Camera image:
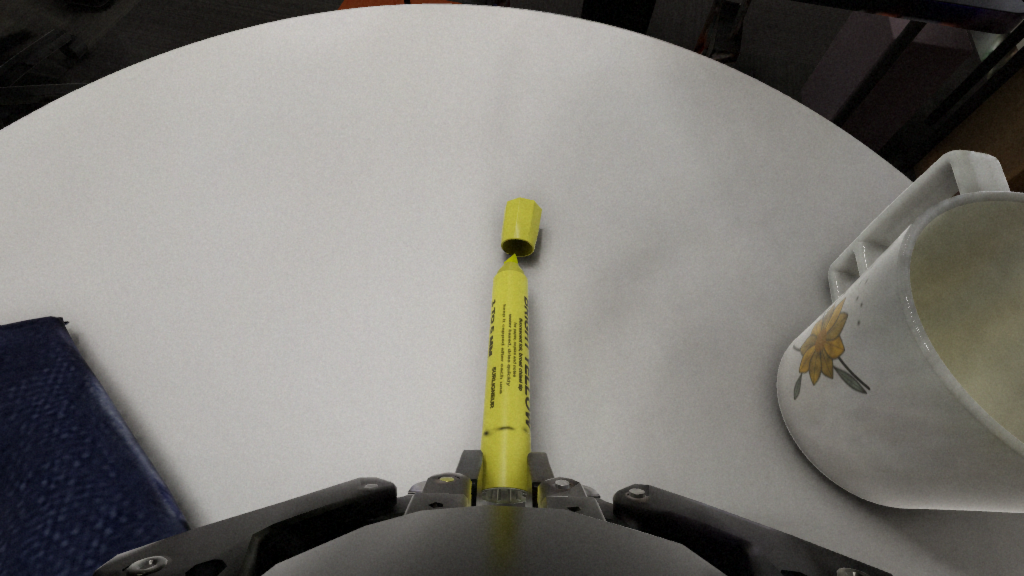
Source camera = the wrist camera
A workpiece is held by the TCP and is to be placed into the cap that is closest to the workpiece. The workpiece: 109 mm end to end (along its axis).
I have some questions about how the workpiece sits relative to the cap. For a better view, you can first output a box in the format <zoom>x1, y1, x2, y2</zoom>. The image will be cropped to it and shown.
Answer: <zoom>460, 210, 570, 320</zoom>
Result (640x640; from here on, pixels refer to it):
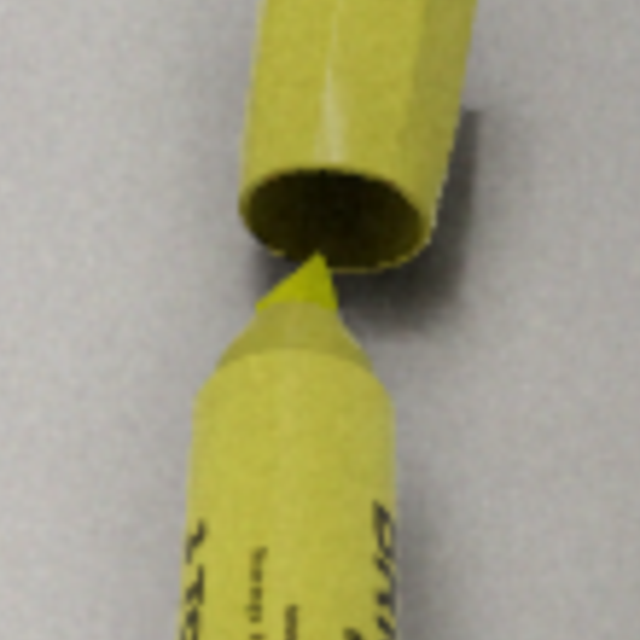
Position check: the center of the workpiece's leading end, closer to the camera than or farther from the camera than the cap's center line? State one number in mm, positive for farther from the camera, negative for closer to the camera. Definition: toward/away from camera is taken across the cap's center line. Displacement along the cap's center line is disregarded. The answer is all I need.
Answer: 0.3
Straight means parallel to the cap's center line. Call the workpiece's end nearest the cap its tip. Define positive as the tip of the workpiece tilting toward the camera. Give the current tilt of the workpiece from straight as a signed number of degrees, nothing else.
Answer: -11.4
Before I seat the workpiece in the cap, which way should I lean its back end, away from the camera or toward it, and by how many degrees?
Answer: Away from the camera, by 11.4 degrees.
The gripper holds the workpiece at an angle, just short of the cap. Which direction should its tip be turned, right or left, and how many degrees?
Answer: Right, 5.3 degrees
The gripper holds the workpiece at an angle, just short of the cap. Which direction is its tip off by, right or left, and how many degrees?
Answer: Left, 5.3 degrees
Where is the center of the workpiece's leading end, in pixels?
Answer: (303, 265)
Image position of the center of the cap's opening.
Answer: (334, 220)
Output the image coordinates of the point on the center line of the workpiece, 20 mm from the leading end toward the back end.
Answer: (298, 455)
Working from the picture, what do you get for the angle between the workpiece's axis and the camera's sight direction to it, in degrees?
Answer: 46.7
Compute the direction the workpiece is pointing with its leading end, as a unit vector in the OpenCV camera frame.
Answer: [0.02, -0.77, 0.64]
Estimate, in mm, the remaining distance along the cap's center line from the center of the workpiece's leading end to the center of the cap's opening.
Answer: 4.5 mm
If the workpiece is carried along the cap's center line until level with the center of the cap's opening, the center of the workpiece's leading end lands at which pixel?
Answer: (310, 219)
